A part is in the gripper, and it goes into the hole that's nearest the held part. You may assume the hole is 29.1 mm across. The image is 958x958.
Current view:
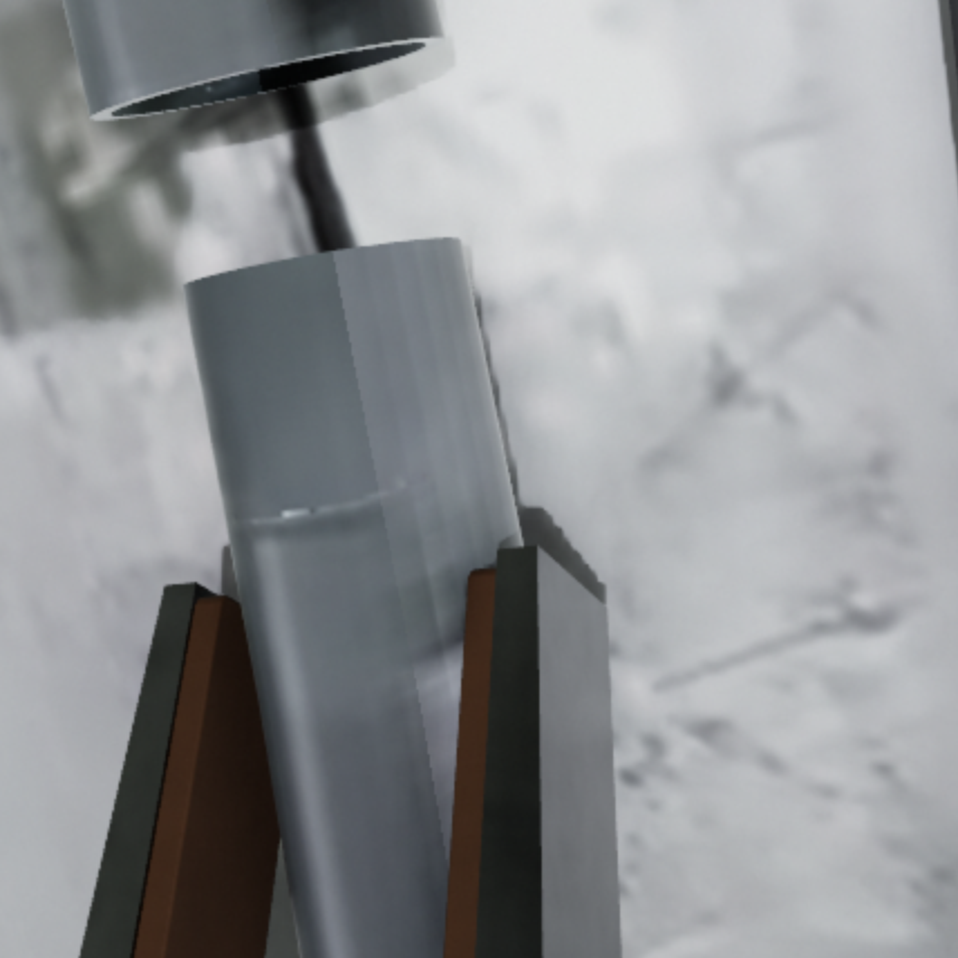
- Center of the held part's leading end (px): (322, 263)
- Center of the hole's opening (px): (268, 75)
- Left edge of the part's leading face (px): (182, 286)
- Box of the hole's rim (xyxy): [109, 36, 424, 112]
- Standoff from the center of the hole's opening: 1.81 cm
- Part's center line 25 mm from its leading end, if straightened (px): (382, 512)
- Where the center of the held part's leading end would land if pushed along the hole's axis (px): (278, 77)
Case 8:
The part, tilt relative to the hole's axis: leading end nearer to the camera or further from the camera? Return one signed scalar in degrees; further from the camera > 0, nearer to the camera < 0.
+8
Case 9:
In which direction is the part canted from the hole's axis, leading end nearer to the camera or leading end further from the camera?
Further
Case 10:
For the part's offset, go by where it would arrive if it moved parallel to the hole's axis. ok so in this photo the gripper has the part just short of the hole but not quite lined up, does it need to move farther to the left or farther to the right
farther to the left
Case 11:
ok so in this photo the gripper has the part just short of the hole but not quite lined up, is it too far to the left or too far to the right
too far to the right
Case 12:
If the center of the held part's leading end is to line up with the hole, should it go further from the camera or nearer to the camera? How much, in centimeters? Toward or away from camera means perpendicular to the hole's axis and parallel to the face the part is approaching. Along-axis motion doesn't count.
Hard to tell from this view: somewhere between 1.40 cm nearer and 0.20 cm nearer. I'd look again from closer, or from another side.
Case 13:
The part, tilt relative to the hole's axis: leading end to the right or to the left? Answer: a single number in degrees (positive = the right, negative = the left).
+4
